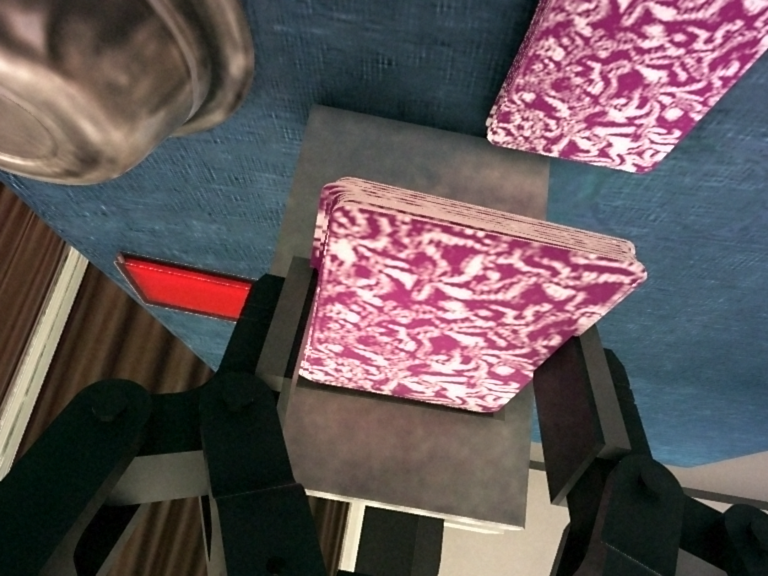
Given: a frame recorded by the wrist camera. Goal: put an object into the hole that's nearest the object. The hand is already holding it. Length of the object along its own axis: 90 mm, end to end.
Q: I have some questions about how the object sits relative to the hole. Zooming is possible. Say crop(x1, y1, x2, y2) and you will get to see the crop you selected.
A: crop(250, 100, 630, 480)
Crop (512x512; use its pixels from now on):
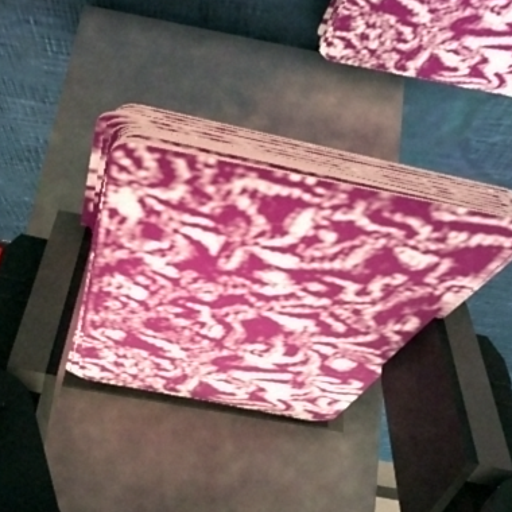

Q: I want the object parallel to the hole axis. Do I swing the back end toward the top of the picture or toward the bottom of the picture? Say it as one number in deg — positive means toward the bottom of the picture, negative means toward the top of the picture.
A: 8

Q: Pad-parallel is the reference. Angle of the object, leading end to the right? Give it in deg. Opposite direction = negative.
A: -1

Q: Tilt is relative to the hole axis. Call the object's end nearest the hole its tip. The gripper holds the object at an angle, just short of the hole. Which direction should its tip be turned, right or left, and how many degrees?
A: Right, 4 degrees

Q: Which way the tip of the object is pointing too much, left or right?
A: It points too much to the left.
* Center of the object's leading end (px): (193, 387)
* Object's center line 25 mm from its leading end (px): (218, 345)
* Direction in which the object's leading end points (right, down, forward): [-0.18, 0.47, 0.86]

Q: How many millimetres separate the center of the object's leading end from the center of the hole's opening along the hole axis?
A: Can't tell exactly when looking along the axis: about 0 to 12 mm. A look from the side would help.
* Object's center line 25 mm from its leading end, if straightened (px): (209, 361)
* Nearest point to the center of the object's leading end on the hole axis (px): (192, 384)
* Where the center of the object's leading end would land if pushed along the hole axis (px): (192, 388)
